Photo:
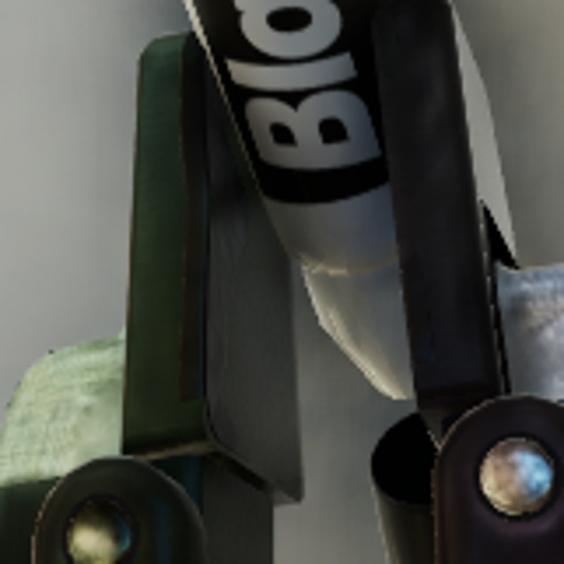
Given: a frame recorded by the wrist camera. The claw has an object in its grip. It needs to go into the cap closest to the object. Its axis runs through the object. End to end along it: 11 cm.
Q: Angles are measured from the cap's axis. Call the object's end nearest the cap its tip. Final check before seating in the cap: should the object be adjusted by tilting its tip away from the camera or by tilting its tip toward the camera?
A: It should be adjusted by tilting its tip 3° toward the camera.

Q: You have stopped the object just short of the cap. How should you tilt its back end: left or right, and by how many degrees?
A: Right, 2°

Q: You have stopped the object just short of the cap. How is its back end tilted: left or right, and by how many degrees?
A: Left, 2°

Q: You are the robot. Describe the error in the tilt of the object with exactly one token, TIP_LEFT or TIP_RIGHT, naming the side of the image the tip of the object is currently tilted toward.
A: TIP_RIGHT
